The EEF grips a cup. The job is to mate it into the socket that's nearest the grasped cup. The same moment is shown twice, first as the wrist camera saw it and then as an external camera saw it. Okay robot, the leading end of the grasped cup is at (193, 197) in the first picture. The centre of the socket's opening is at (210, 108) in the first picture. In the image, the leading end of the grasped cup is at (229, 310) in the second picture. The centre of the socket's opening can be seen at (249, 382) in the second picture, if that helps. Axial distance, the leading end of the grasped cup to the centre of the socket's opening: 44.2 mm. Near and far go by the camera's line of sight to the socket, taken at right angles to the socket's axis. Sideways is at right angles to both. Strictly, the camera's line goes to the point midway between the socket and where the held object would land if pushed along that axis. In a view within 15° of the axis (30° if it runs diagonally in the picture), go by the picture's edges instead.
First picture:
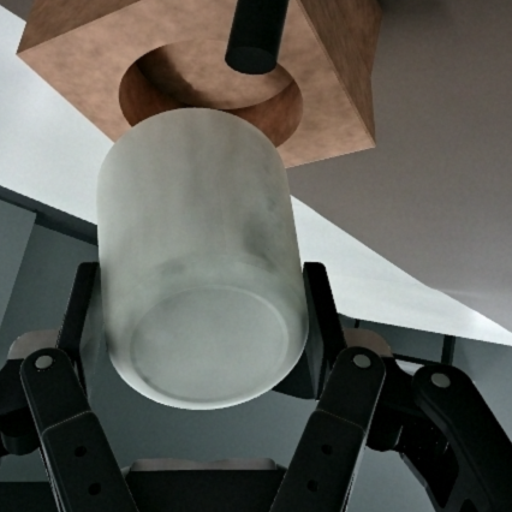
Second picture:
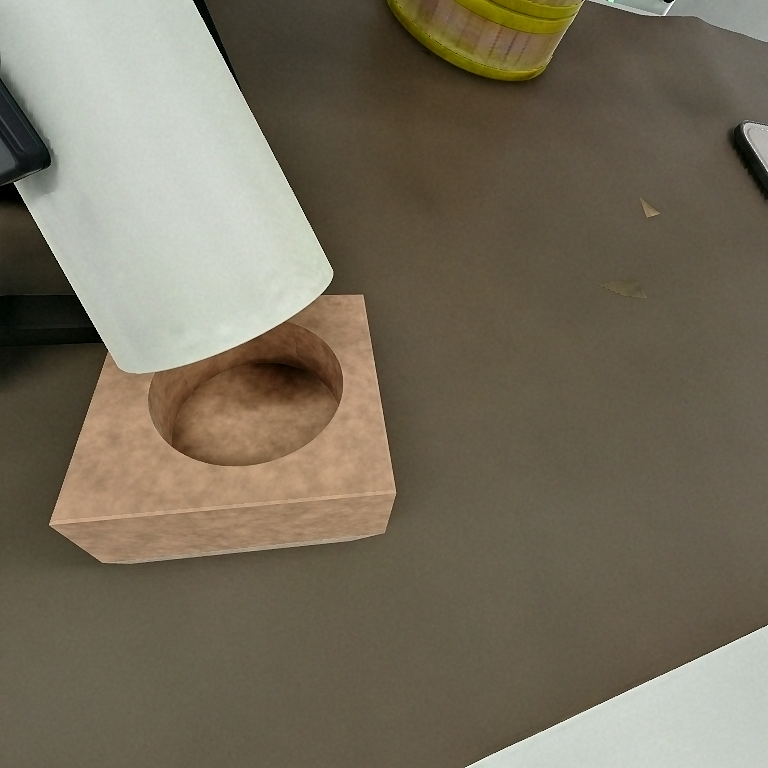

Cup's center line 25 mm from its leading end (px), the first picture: (197, 232)
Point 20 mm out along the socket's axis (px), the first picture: (206, 146)
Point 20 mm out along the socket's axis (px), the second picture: (242, 350)
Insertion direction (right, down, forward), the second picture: [-0.10, 0.62, 0.78]
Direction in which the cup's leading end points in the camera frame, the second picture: [0.30, 0.81, 0.51]
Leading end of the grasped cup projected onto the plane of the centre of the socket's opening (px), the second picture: (248, 389)
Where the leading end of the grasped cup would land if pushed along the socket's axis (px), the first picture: (202, 110)
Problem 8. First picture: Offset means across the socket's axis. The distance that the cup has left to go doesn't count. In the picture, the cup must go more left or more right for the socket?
More right
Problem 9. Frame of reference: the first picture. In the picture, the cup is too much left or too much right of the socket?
Too much left
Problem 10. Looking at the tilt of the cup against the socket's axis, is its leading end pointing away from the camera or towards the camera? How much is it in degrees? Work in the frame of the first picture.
29° away
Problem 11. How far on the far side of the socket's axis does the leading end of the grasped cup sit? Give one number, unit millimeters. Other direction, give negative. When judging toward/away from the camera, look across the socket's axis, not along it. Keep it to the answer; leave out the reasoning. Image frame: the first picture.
1.8
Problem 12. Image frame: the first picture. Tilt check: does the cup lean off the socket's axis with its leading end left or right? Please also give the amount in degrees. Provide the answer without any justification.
7° left
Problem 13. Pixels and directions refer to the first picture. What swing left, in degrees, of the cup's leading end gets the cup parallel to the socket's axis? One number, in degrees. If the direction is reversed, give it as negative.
-7
